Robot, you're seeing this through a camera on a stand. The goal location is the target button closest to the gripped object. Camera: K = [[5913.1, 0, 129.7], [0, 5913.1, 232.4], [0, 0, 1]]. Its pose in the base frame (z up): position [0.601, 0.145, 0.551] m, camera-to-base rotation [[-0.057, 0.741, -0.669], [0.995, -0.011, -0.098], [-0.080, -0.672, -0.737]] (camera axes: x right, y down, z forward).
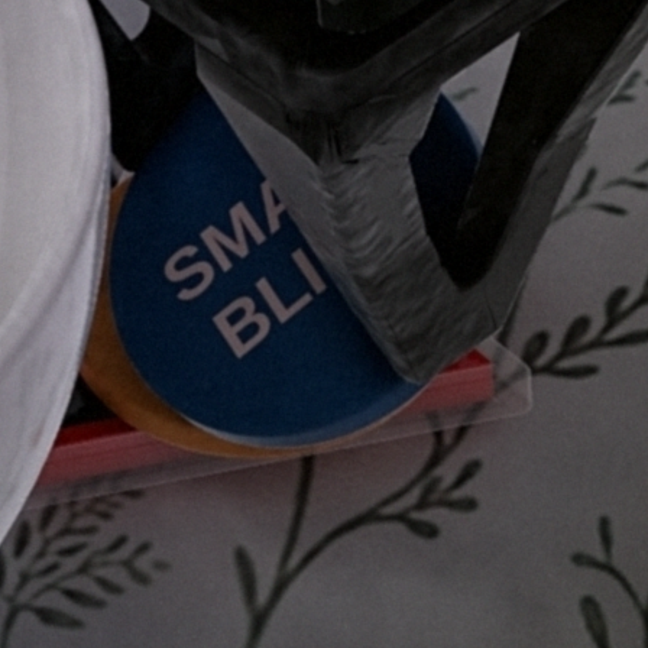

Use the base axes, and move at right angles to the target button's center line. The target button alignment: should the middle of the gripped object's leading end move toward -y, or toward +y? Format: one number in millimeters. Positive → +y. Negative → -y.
-7.9
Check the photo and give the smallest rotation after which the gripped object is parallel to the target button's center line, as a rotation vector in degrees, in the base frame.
[-22, -19, 0]
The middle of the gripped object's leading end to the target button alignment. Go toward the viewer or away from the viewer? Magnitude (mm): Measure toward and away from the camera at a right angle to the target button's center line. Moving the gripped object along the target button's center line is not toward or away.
away, 13.7 mm
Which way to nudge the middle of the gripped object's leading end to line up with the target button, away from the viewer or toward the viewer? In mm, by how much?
away, 13.7 mm
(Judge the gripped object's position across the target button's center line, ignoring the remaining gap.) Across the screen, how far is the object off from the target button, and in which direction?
6.4 mm to the right
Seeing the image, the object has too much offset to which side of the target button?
The right
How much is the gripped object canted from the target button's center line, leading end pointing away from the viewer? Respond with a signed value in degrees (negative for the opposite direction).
17.4
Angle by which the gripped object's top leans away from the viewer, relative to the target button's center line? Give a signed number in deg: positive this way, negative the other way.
-17.4
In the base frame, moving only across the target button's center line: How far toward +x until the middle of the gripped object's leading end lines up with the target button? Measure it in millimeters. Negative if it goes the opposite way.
-12.9
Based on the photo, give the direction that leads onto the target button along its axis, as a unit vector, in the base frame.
[0.00, 0.00, -1.00]
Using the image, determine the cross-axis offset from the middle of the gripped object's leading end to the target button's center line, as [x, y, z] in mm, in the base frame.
[-12.9, -7.9, 0.0]
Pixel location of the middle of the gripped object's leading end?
(312, 254)
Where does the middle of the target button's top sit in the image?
(260, 276)
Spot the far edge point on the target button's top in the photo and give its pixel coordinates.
(247, 130)
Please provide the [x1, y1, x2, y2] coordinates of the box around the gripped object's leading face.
[127, 62, 502, 450]
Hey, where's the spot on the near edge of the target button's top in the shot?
(273, 429)
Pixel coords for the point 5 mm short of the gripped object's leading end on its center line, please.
(294, 239)
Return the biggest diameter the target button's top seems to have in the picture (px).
404 px
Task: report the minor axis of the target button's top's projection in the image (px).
295 px
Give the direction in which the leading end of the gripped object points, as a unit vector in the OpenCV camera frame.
[0.45, 0.35, 0.82]
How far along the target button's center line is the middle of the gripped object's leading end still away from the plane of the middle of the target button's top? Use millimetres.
18.3 mm
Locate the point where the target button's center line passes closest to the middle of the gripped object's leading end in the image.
(250, 174)
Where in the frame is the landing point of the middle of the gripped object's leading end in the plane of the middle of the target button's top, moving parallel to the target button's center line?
(320, 355)
